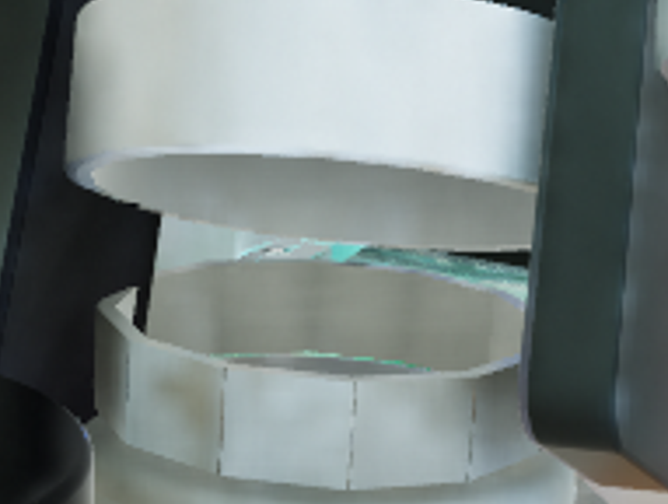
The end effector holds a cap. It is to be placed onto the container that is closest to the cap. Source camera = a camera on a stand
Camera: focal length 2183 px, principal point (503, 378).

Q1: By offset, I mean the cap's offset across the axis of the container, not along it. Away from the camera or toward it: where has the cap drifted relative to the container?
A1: Toward it

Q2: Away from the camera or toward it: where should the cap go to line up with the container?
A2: Away from it

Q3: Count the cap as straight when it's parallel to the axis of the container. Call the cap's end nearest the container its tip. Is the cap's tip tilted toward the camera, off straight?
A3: Yes.

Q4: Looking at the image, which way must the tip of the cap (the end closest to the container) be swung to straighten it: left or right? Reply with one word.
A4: right

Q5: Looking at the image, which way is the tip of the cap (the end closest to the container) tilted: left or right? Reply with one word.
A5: left
